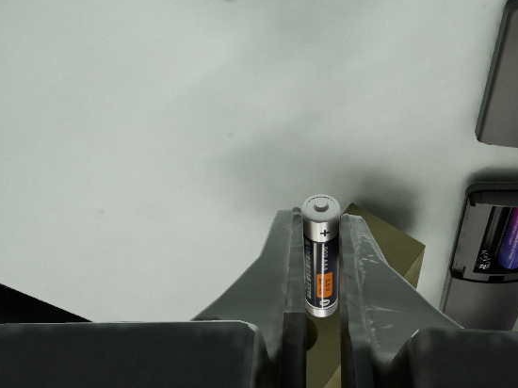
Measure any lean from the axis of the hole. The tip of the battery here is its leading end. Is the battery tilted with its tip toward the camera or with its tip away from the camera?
It's tilted 8° with its tip toward the camera.

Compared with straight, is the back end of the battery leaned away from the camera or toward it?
Away from the camera

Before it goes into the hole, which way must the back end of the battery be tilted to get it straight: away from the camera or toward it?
The back end must be tilted 8° toward the camera.

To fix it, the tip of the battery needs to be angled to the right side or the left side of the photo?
It needs to be angled to the right side.

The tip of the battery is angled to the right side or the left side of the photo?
It is angled to the left side.

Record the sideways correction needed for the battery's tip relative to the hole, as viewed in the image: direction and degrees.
Right, 2°

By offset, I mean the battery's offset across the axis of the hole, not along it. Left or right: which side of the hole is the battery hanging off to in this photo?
right

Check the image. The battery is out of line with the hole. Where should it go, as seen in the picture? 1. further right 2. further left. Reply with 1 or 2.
2

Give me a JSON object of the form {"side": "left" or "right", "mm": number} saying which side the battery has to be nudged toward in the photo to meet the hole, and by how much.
{"side": "left", "mm": 7.9}
